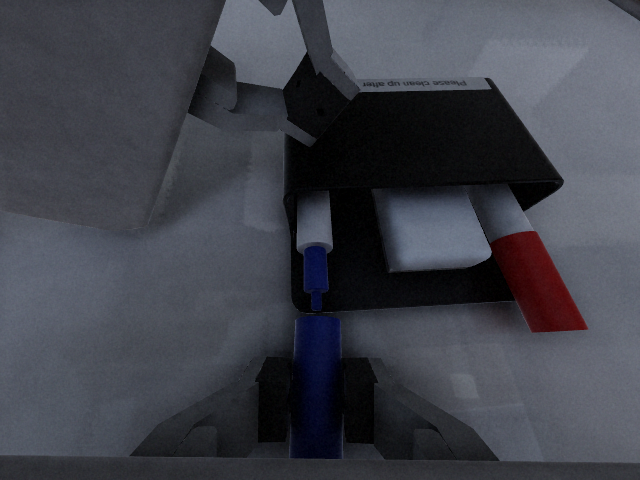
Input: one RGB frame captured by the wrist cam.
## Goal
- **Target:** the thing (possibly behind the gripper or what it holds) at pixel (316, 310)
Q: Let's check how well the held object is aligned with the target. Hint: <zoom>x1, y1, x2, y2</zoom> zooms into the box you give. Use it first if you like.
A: <zoom>270, 280, 390, 400</zoom>
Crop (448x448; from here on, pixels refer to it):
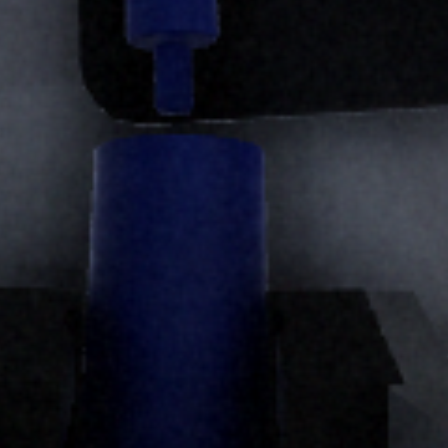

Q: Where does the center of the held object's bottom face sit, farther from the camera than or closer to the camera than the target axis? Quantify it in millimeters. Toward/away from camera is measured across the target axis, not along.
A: Unclear from this view: somewhere between 8.0 mm closer and 7.0 mm farther. A closer look or another angle would help.

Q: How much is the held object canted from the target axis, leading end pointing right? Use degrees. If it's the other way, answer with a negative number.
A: 4

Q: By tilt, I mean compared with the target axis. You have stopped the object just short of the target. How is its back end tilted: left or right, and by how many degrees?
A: Left, 4°

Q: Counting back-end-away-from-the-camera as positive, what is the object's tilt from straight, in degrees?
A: -7 degrees

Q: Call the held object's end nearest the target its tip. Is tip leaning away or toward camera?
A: away
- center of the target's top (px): [175, 113]
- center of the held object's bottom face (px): [179, 153]
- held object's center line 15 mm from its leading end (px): [177, 308]
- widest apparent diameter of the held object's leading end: 170 px
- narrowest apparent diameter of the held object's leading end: 35 px
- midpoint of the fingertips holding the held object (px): [175, 349]
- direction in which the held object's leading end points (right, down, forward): [0.01, -0.85, 0.53]
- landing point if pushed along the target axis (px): [177, 114]
